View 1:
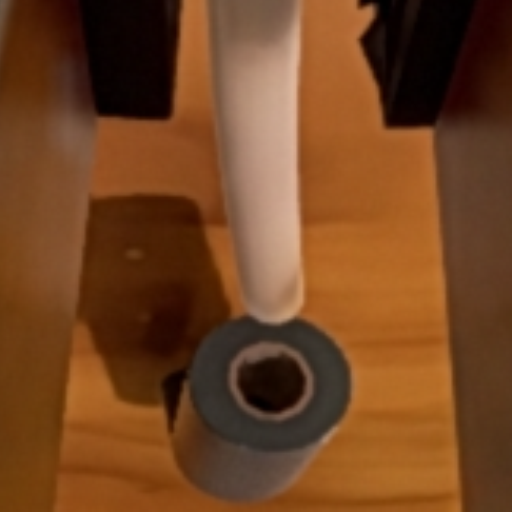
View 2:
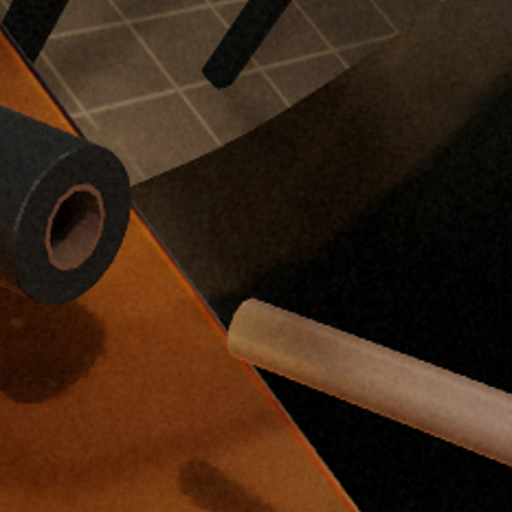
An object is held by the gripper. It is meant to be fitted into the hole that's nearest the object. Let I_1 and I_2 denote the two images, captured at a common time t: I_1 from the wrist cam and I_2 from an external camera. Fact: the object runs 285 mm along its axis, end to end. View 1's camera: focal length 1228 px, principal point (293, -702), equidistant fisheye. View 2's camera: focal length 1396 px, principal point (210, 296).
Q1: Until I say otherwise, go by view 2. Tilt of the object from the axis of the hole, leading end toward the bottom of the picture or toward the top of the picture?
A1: down

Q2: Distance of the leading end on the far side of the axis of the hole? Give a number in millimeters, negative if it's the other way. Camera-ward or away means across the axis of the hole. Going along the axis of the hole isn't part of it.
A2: 5.2

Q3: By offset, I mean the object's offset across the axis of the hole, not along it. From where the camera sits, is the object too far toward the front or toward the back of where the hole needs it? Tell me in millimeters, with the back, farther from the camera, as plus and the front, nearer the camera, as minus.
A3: +5.2 mm

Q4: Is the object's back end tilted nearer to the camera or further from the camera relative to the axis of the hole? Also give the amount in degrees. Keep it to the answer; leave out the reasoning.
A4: further, 7 degrees

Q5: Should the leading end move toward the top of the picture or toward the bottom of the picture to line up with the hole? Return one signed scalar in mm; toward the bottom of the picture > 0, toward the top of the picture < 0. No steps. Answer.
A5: -3.1

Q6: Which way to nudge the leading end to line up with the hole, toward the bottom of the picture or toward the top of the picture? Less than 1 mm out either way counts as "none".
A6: up
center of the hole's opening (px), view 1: (271, 380)
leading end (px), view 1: (272, 296)
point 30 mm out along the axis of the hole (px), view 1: (295, 330)
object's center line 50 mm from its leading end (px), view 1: (259, 165)
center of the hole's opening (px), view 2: (75, 227)
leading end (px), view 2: (239, 326)
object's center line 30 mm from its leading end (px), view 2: (429, 395)
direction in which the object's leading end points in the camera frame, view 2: [-0.85, -0.30, 0.42]
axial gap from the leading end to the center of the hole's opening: 30.9 mm
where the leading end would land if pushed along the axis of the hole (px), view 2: (85, 254)
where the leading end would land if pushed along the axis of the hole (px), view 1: (250, 352)

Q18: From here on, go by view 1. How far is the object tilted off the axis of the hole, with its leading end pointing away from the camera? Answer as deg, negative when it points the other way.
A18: 4

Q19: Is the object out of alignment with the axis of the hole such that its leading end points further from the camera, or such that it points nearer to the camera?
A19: further
